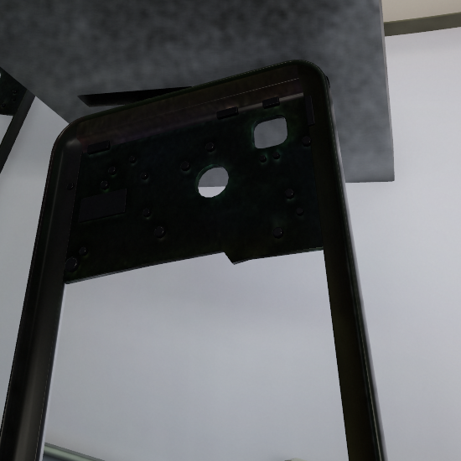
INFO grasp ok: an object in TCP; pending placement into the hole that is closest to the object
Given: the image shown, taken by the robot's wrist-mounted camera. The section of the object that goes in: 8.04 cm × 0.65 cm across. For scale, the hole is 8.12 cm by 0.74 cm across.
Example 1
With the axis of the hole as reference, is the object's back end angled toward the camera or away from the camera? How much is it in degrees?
toward, 7°
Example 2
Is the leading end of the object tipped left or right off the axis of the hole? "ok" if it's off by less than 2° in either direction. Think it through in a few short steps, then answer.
Leading end at (185, 95)
50 mm back along its center line: (180, 269)
If it were straight, that would be at (155, 275)
The difference has a component of 23.9 px right
At about 4.36 px/mm, that's 23.9 / 4.36 = 5.5 mm
Its back end leans asin(5.5 / 50) = 6° that way, so its leading end points left
Final answer: left
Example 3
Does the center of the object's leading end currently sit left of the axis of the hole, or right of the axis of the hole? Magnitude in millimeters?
left, 3.7 mm
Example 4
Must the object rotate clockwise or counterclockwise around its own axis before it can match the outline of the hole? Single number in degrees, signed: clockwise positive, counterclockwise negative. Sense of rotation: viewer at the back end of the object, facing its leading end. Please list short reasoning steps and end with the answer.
Across its leading end, its midline runs from (76, 124) to (307, 62)
Matched to the hole, that would run from (70, 119) to (309, 69)
So it's rolled about 5° counterclockwise
Final answer: 5
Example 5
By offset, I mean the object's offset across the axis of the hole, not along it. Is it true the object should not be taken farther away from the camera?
No
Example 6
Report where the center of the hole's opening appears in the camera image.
(198, 92)
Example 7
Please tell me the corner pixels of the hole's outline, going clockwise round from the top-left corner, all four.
(76, 95), (327, 75), (331, 89), (88, 107)
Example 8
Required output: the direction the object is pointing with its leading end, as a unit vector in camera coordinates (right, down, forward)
[-0.07, -0.85, 0.52]
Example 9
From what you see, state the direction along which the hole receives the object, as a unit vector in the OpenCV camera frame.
[0.07, -0.90, 0.43]
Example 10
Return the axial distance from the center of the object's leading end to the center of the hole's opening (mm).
9.0 mm
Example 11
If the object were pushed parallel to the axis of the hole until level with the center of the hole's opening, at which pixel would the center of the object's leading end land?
(189, 68)
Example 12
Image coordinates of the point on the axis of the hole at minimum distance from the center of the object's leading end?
(194, 118)
